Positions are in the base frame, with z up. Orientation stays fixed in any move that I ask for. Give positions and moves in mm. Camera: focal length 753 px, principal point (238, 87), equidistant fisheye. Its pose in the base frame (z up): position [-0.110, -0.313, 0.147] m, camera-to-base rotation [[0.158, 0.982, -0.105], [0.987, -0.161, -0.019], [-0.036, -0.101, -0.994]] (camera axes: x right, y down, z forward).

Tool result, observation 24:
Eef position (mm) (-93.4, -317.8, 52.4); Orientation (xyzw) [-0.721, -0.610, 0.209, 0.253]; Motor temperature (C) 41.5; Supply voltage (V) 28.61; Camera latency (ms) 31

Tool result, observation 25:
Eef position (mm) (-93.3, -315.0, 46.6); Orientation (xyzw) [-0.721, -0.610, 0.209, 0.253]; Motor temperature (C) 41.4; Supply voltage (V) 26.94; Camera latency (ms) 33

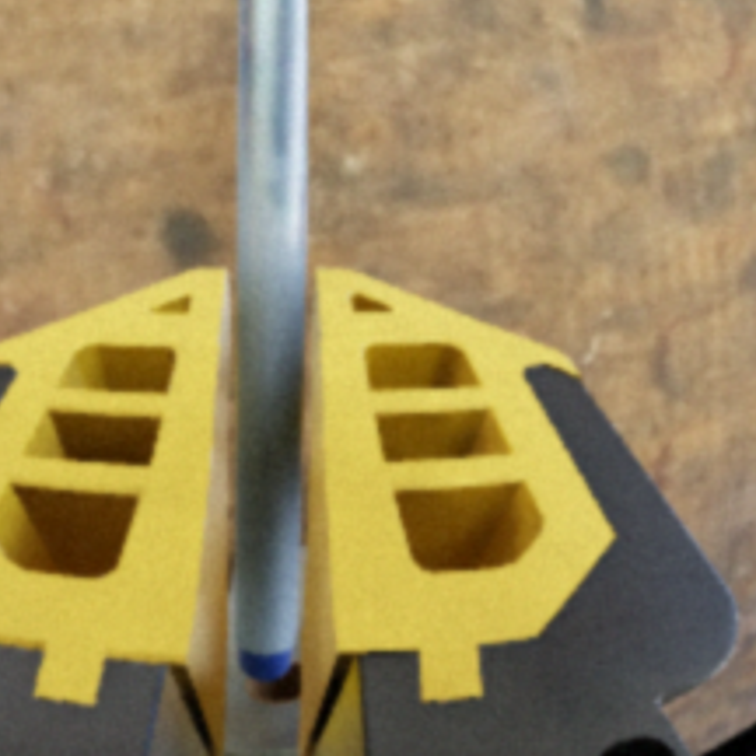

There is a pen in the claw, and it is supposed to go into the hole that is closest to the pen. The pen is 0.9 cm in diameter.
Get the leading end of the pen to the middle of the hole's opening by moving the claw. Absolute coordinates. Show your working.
Now at (-93.3, -315.0, 46.6)
Move by (2.3, 2.6, 0.8)
x: -93.3 + 2.3 = -91.0
y: -315.0 + 2.6 = -312.4
z: 46.6 + 0.8 = 47.4
Final answer: (-91.0, -312.4, 47.4)

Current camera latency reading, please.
33 ms

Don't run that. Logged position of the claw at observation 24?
(-93.4, -317.8, 52.4)
